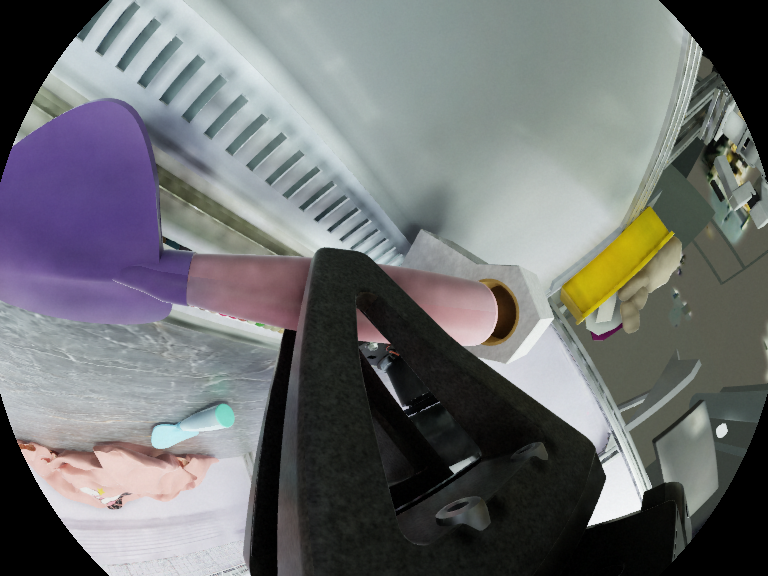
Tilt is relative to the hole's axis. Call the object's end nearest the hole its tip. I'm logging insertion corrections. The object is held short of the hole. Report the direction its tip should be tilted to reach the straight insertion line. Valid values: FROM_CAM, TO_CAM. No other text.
FROM_CAM
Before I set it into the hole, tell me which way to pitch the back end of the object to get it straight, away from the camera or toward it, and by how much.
Toward the camera by 10.9°
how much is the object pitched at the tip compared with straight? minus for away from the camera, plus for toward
+10.9°
